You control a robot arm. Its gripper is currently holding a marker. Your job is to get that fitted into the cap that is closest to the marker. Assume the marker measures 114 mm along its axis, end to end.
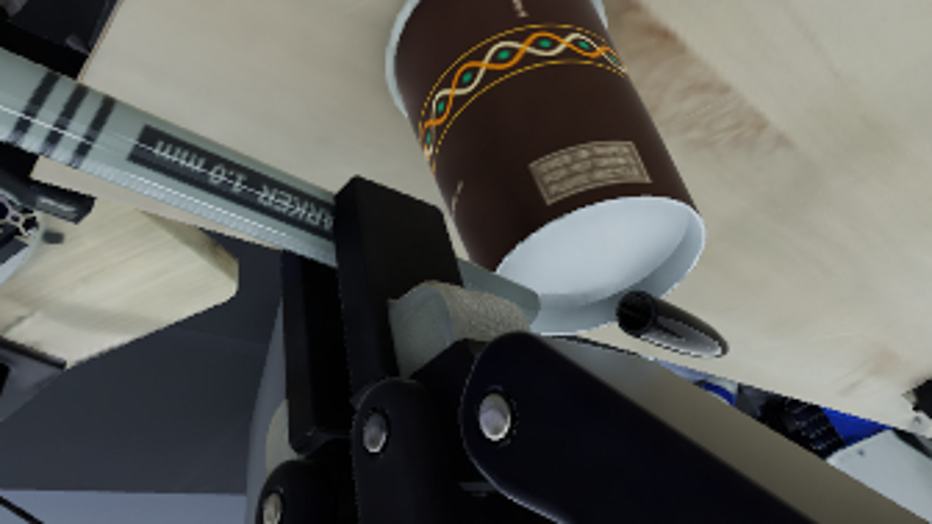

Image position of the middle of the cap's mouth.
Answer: (634, 312)
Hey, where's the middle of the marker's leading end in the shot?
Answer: (525, 307)
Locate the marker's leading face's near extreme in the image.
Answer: (538, 313)
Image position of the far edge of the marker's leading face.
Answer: (512, 302)
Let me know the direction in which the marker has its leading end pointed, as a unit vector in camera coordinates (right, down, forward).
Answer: [0.72, 0.42, 0.55]
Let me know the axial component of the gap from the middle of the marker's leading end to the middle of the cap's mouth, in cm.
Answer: 4.45 cm
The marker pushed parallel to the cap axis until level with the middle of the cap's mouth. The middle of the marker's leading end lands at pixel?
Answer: (633, 346)
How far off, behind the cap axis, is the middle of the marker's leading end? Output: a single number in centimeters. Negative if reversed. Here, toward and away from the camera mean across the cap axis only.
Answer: -0.28
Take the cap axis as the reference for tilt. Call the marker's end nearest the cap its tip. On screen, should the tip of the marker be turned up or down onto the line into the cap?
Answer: up
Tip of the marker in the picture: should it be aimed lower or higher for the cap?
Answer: higher
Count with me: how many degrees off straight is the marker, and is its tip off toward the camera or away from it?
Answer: 2 degrees, toward the camera.
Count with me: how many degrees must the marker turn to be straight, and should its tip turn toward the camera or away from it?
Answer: 2 degrees, away from the camera.
